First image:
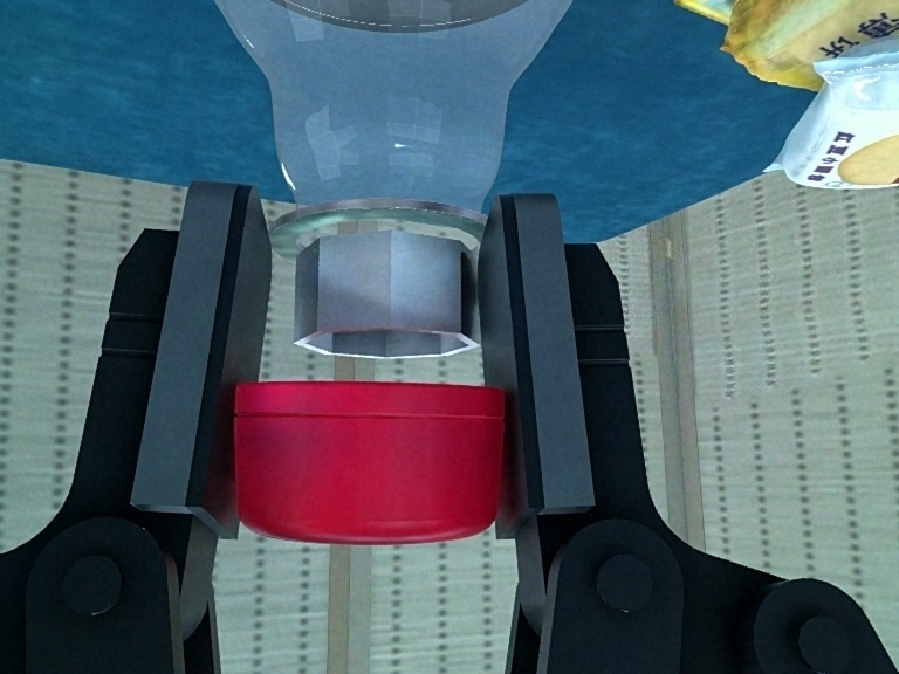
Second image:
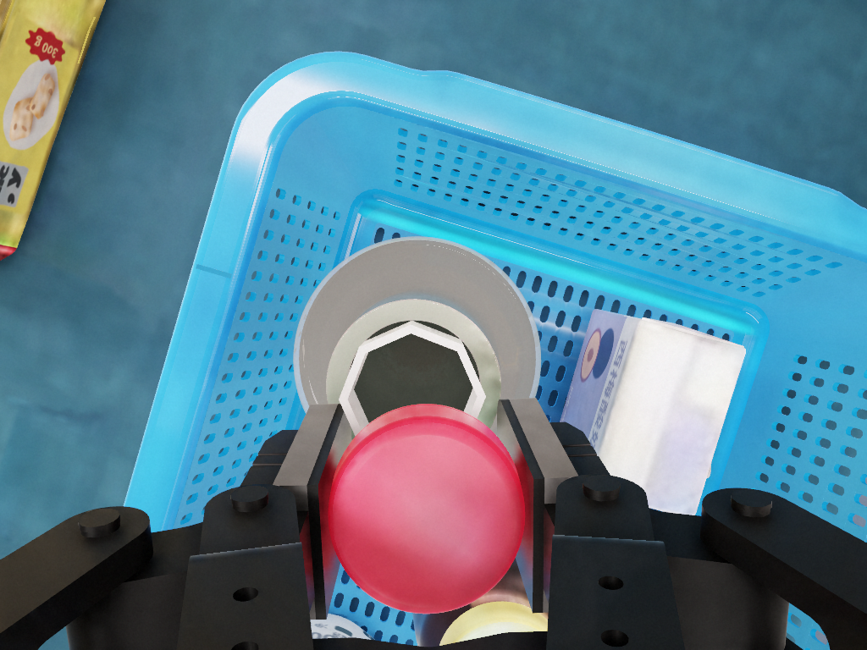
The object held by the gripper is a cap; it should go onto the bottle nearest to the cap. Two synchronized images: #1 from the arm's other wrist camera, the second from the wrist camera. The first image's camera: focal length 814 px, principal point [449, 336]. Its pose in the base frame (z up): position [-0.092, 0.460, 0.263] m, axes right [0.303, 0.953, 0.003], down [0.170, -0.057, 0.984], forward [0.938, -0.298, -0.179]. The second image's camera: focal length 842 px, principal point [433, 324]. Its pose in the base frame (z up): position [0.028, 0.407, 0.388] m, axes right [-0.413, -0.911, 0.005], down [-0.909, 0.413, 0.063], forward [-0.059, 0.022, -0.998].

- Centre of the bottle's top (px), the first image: [388, 344]
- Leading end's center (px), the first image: [372, 388]
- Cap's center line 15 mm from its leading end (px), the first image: [368, 520]
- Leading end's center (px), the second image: [426, 496]
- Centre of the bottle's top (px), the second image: [412, 397]
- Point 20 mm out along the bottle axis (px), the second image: [409, 418]
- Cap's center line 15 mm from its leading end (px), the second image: [426, 516]
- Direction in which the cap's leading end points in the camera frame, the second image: [-0.02, 0.01, 1.00]
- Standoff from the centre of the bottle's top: 7.8 mm
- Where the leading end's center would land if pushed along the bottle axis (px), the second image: [426, 484]
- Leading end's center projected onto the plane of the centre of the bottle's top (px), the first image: [373, 322]
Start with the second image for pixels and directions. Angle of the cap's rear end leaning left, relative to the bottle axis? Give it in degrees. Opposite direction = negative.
-1
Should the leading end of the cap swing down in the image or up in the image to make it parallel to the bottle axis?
Up
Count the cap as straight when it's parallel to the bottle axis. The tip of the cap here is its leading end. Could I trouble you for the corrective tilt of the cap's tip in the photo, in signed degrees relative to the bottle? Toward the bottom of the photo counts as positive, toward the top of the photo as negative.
-4°
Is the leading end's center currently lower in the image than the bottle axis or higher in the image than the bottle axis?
Lower
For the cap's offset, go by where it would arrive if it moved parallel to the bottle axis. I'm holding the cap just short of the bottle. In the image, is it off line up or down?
down
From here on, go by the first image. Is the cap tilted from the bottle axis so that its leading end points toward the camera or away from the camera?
Toward
